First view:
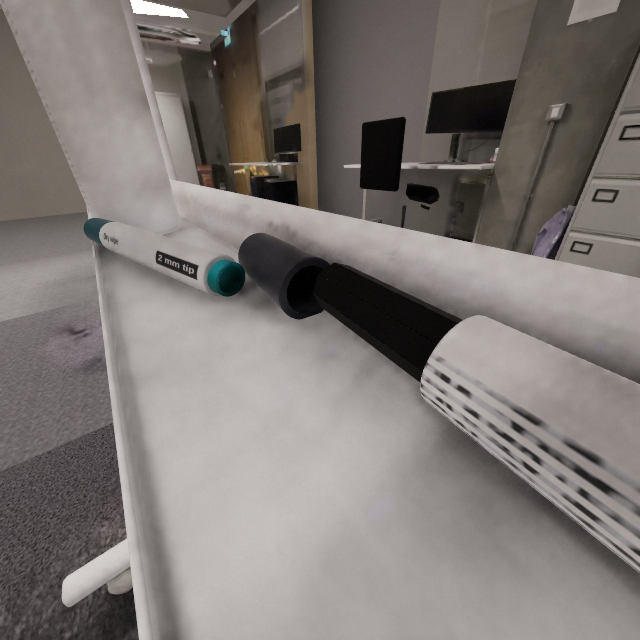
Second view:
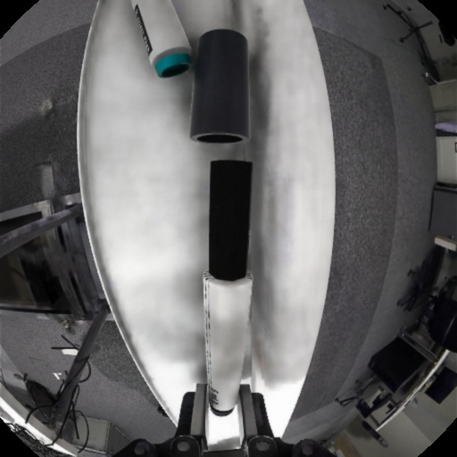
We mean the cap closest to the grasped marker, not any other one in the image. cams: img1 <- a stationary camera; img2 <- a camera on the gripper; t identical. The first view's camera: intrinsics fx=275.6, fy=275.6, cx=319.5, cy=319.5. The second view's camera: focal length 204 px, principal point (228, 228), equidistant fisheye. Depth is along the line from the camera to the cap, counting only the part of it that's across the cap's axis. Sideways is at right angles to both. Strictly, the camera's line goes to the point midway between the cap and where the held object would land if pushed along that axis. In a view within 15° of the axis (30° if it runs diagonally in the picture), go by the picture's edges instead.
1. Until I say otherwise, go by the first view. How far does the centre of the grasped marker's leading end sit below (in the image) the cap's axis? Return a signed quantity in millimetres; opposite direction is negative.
-4.9
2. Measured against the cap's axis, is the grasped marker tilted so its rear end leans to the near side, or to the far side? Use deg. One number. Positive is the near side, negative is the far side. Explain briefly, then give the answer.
If it were straight, the grasped marker would be seen about 41° from end-on
It's seen about 40° from end-on
Its rear end leans 41 - 40 = 1° to the near side, so its leading end points to the far side
Answer: 1
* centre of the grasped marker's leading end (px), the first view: (334, 286)
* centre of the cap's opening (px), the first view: (308, 289)
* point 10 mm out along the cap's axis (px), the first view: (326, 302)
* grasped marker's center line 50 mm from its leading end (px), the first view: (524, 403)
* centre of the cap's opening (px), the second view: (219, 138)
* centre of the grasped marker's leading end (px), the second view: (232, 162)
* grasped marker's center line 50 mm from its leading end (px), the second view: (227, 300)
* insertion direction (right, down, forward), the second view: [0.02, -0.97, -0.24]
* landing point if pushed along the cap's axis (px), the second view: (232, 136)
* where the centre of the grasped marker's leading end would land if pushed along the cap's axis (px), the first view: (318, 276)
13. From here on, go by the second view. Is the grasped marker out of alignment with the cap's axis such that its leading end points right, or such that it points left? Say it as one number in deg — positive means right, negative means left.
1
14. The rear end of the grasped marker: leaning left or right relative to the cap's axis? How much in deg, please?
left, 1°
